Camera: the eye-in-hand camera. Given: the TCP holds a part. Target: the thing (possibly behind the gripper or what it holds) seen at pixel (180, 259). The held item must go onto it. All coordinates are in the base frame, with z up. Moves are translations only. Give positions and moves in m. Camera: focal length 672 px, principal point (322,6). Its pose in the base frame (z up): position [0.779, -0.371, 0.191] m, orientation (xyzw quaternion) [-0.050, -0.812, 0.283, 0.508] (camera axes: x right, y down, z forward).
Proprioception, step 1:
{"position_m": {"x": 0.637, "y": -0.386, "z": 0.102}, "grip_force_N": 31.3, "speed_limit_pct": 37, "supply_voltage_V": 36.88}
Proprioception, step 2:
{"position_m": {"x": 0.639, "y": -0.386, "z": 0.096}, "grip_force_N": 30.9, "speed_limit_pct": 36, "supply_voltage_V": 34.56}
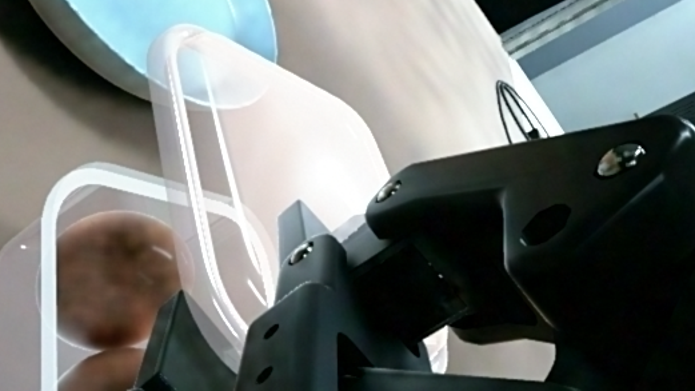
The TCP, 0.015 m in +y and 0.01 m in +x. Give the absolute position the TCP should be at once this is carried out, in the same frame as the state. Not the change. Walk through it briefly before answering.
Now at {"x": 0.639, "y": -0.386, "z": 0.096}
Move by {"x": 0.010, "y": 0.015, "z": 0.000}
x: 0.639 + 0.010 = 0.649
y: -0.386 + 0.015 = -0.371
z: 0.096 + 0.000 = 0.096
Answer: {"x": 0.649, "y": -0.371, "z": 0.096}
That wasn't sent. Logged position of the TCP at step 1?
{"x": 0.637, "y": -0.386, "z": 0.102}
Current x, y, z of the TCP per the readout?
{"x": 0.639, "y": -0.386, "z": 0.096}
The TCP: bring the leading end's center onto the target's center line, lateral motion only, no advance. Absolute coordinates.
{"x": 0.646, "y": -0.387, "z": 0.096}
